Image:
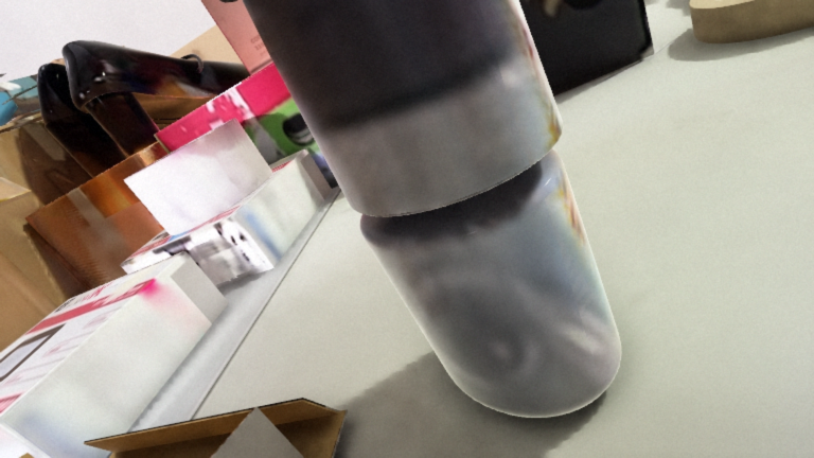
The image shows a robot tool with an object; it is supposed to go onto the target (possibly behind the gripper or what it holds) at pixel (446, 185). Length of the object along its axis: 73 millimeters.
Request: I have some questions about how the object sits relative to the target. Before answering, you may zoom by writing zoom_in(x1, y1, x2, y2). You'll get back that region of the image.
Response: zoom_in(260, 0, 700, 440)
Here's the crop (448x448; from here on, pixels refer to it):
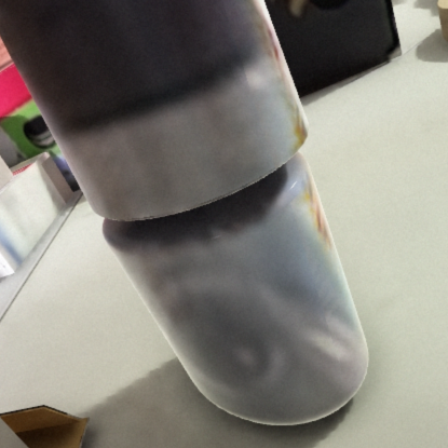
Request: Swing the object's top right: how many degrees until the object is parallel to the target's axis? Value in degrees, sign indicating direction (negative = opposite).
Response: -1
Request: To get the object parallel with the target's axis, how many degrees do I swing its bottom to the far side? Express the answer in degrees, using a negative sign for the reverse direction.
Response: 0
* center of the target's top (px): (190, 188)
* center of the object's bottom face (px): (187, 163)
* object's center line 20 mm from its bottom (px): (142, 67)
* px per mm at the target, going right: 4.9
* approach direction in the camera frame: [0.45, 0.80, 0.40]
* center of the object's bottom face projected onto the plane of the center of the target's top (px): (197, 186)
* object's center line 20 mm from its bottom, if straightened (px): (141, 67)
